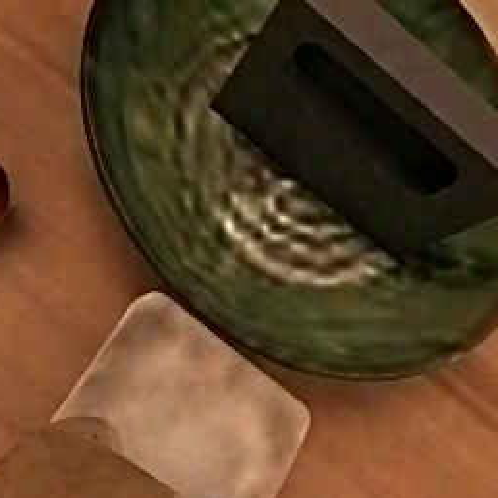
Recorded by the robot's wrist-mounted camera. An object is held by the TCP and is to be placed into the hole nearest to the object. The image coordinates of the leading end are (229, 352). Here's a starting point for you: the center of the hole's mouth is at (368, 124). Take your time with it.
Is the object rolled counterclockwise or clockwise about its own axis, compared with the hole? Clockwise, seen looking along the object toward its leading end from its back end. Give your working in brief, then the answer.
Across its leading end, its midline runs from (151, 291) to (302, 409)
Matched to the hole, that would run from (148, 293) to (306, 409)
So it's rolled about 5° clockwise
So: clockwise
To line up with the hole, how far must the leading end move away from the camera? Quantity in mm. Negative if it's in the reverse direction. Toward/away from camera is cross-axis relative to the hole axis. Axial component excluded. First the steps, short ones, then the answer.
Leading end at (229, 352), hole at (368, 124)
Gap along the axis ≈ 91.2 mm
Pushed straight in, it lands at (342, 166)
Its miss has a component of 49.8 px away from the camera
Scale that way ≈ 1.86 px/mm
Offset = 49.8 / 1.86 = 26.8 mm
So: -26.8
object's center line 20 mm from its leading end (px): (198, 403)
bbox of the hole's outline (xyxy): [282, 42, 457, 195]
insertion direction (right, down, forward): [0.50, -0.76, 0.41]
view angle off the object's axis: 72 degrees
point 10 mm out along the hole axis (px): (357, 142)
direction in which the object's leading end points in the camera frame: [0.50, -0.76, 0.40]
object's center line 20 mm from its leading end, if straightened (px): (199, 403)
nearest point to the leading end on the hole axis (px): (246, 328)
